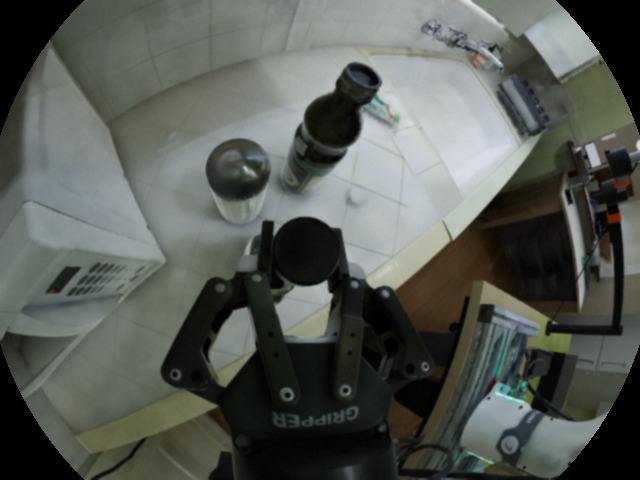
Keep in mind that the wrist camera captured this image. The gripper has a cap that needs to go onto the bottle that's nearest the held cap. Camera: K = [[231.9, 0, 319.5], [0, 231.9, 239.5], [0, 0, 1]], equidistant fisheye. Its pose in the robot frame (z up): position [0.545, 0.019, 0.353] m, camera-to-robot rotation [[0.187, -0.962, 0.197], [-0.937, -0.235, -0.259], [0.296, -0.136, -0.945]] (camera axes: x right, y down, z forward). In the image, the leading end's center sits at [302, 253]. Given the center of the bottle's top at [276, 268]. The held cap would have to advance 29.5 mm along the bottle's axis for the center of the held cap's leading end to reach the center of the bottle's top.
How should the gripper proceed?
Tilt the cap's back end 2.1° to the right and 2.3° toward the bottom of the picture, pivoting on its leading end. Shift the cap 12.8 mm to the left and 9.0 mm toward the bottom of the picture. Then push it straight on.
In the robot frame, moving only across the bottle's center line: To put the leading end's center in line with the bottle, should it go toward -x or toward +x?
-x
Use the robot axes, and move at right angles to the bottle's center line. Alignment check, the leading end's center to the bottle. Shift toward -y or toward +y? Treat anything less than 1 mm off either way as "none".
+y
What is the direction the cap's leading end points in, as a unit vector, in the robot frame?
[-0.03, -0.04, -1.00]
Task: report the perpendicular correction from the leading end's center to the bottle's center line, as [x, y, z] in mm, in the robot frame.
[-11.4, 10.8, 0.0]
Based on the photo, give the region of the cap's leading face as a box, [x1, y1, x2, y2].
[269, 222, 333, 286]
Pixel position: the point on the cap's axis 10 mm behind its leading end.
[305, 251]
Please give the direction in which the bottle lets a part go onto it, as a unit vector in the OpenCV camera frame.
[-0.30, 0.14, 0.95]
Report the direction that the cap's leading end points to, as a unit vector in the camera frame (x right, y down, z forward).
[-0.26, 0.18, 0.95]
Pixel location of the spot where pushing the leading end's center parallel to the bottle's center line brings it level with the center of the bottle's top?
[293, 257]
